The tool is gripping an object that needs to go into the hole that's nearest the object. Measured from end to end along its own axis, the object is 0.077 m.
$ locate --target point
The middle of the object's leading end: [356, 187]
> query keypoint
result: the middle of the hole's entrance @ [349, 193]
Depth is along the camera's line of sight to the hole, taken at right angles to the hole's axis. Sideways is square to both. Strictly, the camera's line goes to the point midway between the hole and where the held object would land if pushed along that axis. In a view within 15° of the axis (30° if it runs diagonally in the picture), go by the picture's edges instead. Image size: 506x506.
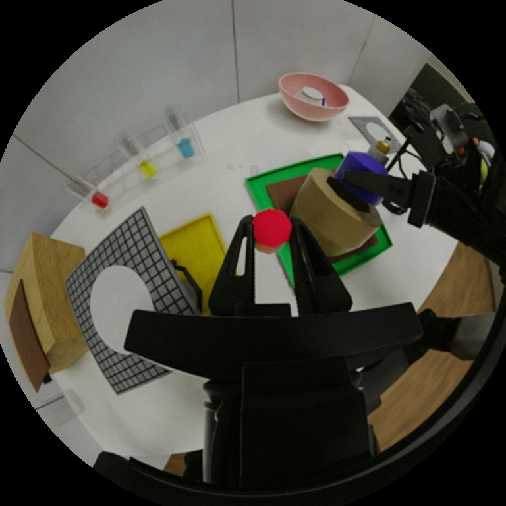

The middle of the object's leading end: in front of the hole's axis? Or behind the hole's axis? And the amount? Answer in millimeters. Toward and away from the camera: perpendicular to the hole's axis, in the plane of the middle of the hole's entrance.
Hard to tell from this view: probably between 1.0 mm behind and 19.0 mm behind. A closer look or another angle would help.
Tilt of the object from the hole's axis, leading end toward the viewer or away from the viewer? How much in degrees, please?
0°
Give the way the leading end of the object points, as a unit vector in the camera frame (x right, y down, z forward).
[-0.28, 0.61, 0.74]
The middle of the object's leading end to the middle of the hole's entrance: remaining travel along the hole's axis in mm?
10.6 mm
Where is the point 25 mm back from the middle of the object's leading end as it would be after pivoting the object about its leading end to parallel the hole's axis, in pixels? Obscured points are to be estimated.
[368, 172]
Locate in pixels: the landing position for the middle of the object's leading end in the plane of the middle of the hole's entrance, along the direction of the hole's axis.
[352, 194]
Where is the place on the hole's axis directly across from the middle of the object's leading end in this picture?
[354, 187]
